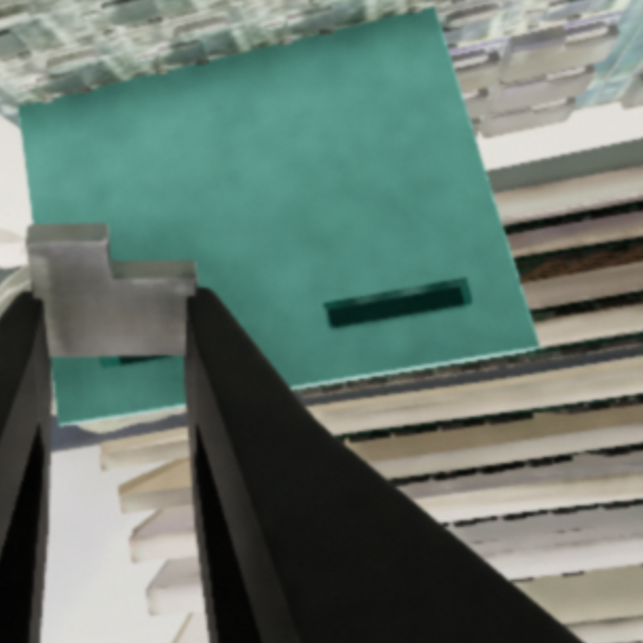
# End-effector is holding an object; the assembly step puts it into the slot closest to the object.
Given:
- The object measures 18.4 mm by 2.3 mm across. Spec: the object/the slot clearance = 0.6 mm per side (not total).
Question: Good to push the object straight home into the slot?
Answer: Not yet. Swing the object's back end 10.8° left and 34.3° toward the bottom of the picture, pivoting on its leading end. Twist it 3.8° counterclockwise, as seen from its back end. Shift the object 1.7 mm toward the top of the picture. Then slide it straight in.
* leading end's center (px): (117, 349)
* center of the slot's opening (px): (163, 344)
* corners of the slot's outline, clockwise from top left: (97, 343), (226, 320), (231, 345), (100, 368)
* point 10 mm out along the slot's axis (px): (147, 341)
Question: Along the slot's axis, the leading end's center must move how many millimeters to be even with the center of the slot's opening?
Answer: Unclear from nearly end-on: about 25 to 41 mm. A look from the side would settle it.
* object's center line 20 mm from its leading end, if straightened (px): (66, 341)
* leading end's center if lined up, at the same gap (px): (114, 334)
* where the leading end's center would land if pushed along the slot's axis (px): (165, 357)
